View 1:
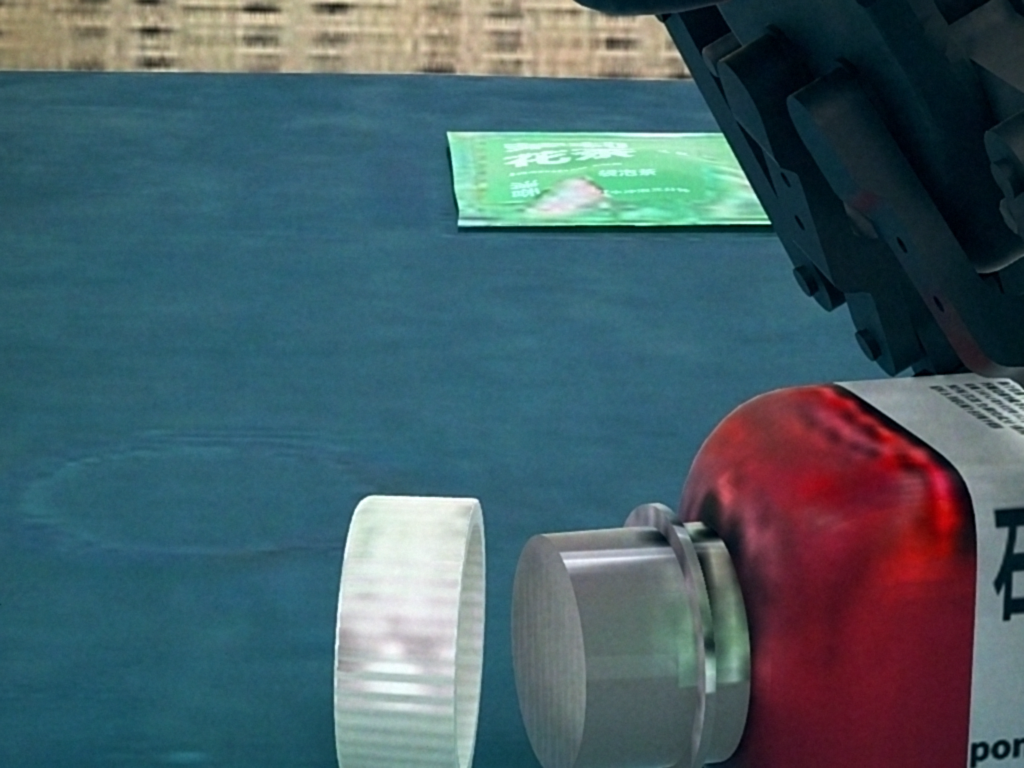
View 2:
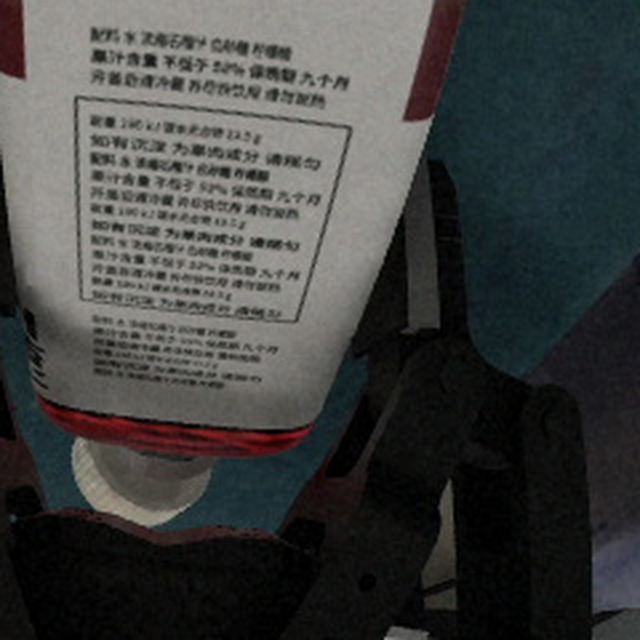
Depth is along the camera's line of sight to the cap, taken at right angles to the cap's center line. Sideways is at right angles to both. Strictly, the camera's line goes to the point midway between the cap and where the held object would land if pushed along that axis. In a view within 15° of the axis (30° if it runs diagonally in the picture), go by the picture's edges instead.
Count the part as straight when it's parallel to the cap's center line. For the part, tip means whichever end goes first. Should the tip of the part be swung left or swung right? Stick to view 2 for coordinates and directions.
It should be swung left.
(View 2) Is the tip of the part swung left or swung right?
It's swung right.
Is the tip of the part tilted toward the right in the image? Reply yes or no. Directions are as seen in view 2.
yes
